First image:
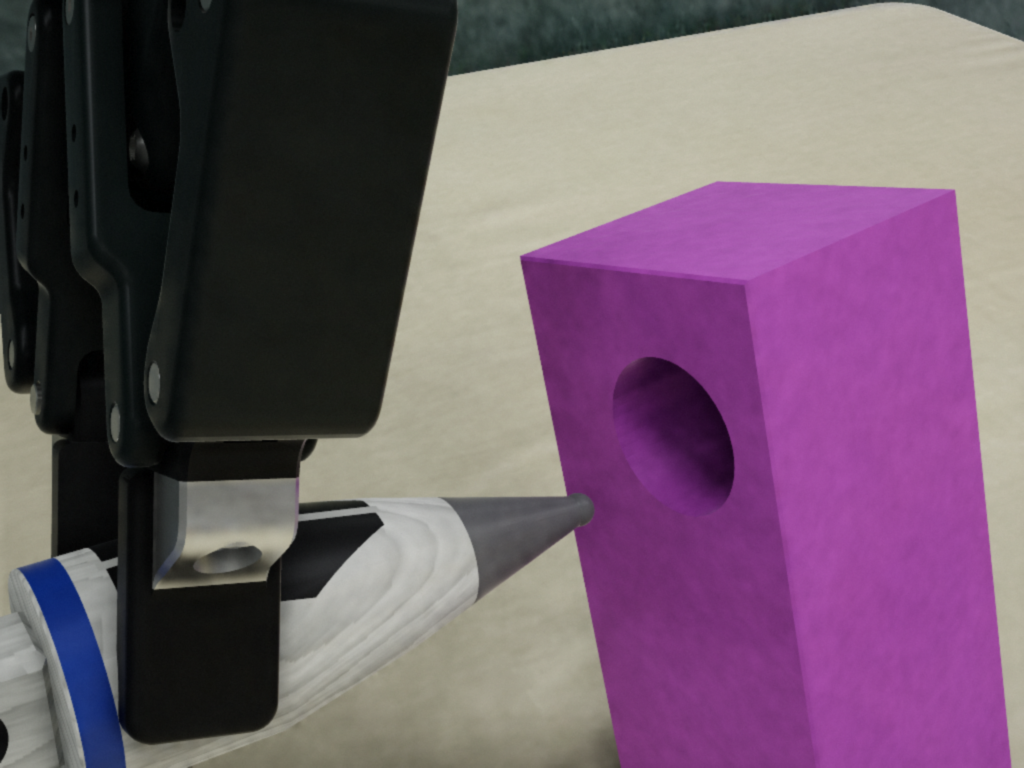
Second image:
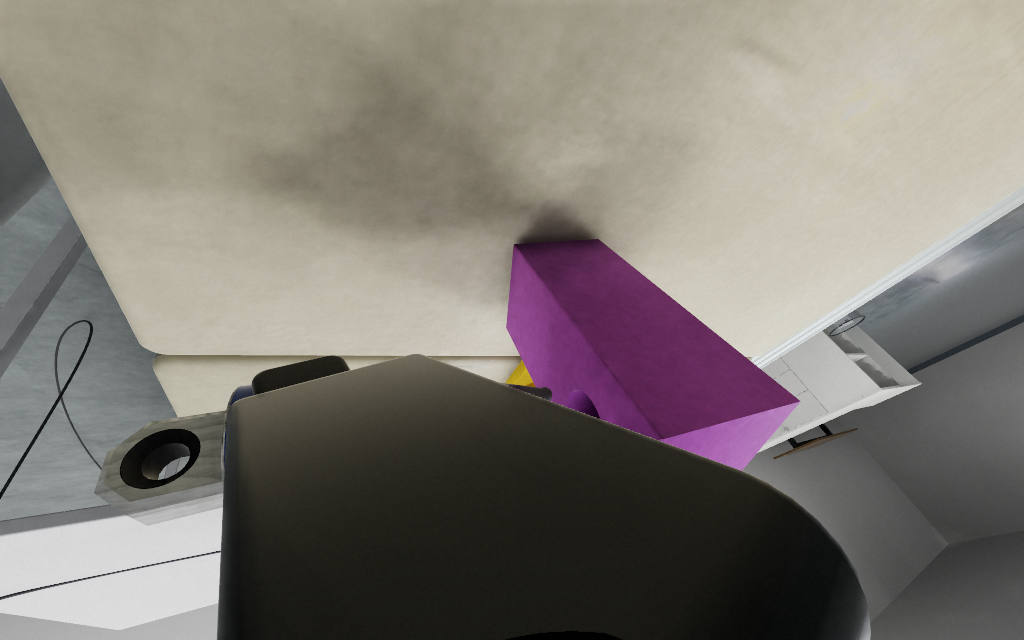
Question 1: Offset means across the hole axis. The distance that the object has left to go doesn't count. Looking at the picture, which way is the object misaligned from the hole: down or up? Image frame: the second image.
Up

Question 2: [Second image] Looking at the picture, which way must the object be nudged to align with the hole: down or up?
Down

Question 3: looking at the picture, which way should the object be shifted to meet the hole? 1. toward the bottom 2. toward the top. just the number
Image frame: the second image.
1

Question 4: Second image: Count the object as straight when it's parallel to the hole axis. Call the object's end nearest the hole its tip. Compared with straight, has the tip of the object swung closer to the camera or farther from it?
farther

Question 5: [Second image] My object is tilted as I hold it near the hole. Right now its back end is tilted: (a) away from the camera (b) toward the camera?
b
